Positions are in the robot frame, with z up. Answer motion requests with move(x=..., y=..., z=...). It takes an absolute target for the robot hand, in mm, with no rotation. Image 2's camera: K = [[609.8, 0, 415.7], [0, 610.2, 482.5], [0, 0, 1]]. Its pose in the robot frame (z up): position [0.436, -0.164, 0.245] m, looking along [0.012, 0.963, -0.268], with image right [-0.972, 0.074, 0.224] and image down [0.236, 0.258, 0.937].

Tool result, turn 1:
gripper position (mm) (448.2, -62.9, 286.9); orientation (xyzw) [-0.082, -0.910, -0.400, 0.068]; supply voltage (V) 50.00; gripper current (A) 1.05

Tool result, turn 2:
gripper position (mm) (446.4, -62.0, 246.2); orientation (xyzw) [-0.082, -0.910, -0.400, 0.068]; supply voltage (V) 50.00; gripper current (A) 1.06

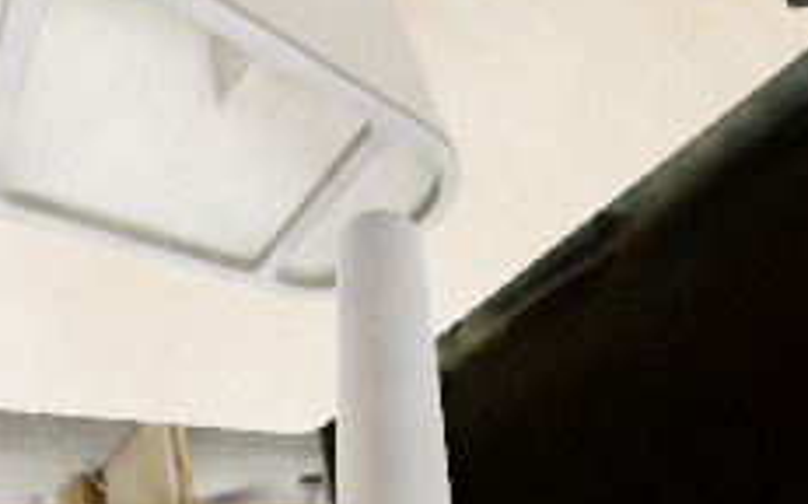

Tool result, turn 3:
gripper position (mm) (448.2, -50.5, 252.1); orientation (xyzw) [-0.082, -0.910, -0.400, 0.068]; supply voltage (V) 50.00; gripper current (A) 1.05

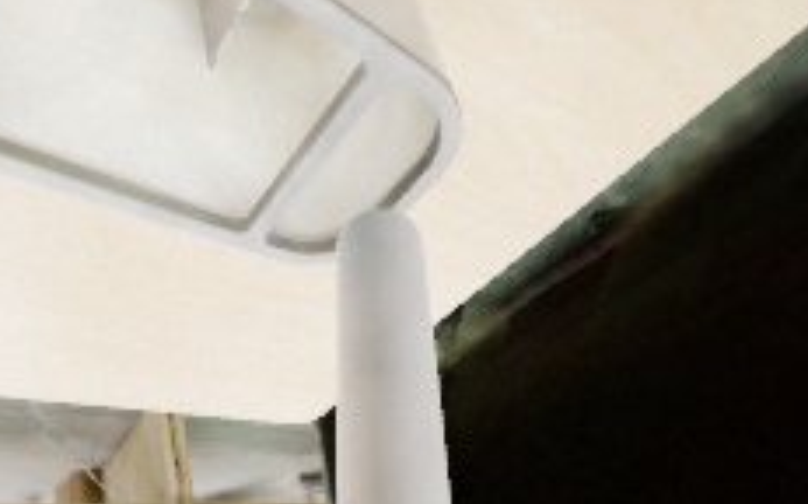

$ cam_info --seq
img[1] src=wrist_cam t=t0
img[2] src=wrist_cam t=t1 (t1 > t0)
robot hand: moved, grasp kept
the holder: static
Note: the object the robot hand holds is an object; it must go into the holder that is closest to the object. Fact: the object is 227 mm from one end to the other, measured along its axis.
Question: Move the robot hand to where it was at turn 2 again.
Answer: move(x=446.4, y=-62.0, z=246.2)
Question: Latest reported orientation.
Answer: [-0.082, -0.910, -0.400, 0.068]
